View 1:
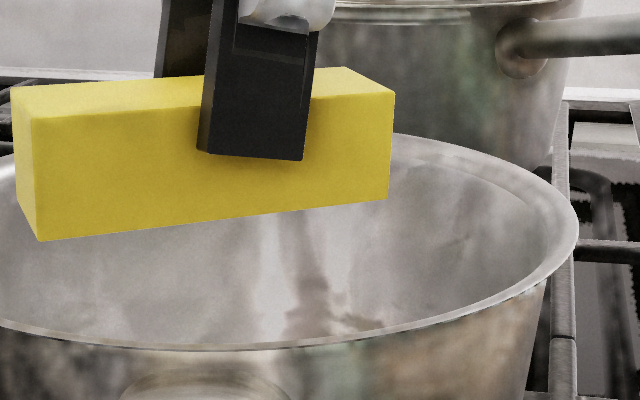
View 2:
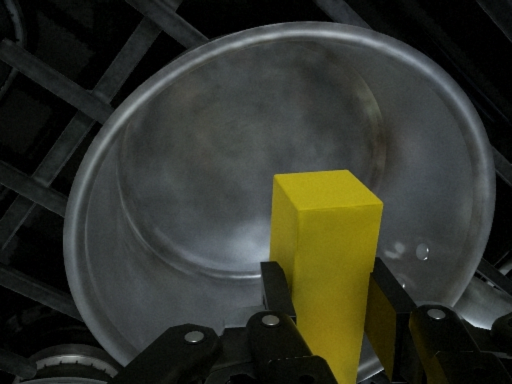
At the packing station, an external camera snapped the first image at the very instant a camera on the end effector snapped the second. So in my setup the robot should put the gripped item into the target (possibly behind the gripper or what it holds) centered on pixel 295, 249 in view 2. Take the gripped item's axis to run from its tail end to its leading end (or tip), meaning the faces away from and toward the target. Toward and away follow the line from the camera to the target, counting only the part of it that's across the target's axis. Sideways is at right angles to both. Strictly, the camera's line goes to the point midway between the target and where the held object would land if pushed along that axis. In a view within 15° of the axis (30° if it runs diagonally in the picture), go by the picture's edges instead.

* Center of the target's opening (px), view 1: (241, 203)
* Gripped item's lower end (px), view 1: (206, 200)
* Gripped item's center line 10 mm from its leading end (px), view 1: (207, 158)
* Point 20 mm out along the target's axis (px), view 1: (239, 120)
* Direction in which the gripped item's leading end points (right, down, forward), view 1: [-0.04, 0.94, 0.35]
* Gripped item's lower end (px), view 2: (302, 274)
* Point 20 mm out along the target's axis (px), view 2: (311, 282)
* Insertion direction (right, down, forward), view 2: [-0.18, -0.44, 0.88]
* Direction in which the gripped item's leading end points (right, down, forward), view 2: [-0.24, -0.41, 0.88]
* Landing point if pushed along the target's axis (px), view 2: (300, 270)
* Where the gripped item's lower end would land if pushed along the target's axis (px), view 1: (207, 211)

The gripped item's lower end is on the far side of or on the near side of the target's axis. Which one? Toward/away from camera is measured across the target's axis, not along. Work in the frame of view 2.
Far side

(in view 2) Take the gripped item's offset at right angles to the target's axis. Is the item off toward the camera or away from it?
away

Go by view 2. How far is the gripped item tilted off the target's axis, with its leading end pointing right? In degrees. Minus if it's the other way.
-4

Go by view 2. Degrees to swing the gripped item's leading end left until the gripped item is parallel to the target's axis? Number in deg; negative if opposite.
-4

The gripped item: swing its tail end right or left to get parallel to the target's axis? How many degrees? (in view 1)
2° left

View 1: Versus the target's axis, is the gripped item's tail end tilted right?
Yes

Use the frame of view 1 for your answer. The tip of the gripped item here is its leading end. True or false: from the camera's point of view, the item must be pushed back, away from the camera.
True
